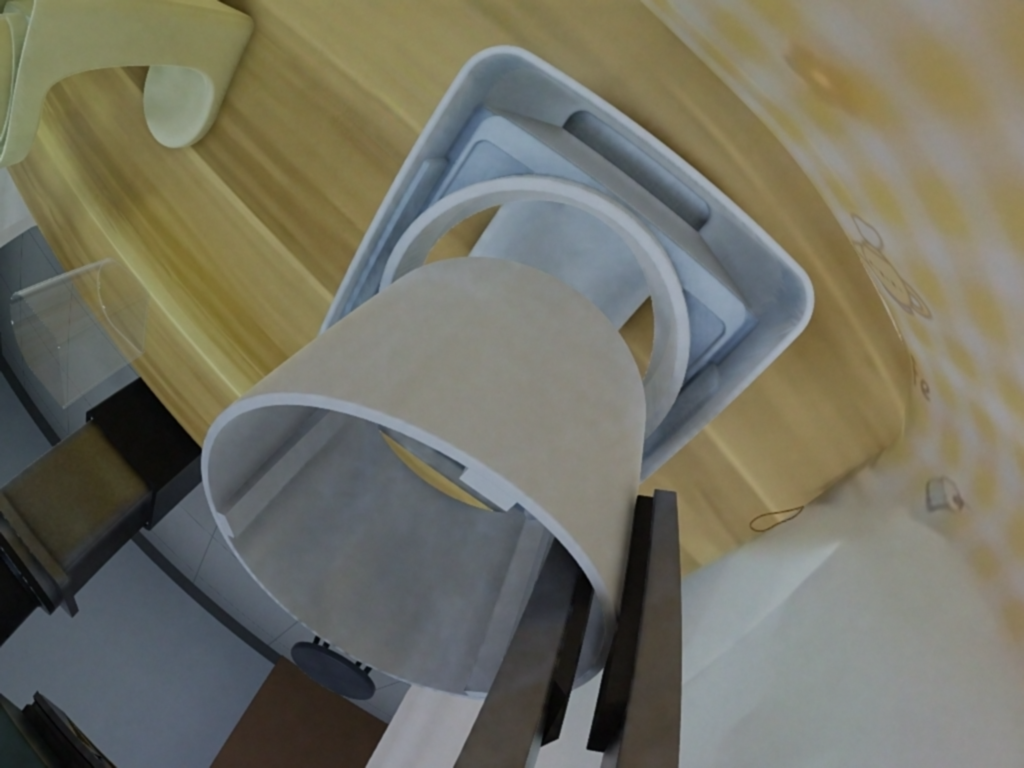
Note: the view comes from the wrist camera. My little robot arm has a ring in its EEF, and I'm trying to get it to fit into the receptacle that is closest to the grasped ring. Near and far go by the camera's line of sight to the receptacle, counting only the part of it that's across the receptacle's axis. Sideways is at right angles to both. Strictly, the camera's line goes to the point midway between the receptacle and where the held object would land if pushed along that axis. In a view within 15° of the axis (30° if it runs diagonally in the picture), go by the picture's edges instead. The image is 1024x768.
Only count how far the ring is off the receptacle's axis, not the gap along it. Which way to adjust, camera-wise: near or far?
Near.

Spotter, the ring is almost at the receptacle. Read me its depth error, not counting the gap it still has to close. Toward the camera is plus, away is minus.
-22 mm

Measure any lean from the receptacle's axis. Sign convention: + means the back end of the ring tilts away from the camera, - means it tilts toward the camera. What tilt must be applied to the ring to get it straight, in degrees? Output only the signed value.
-4

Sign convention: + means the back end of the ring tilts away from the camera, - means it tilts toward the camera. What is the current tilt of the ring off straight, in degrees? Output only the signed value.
+4
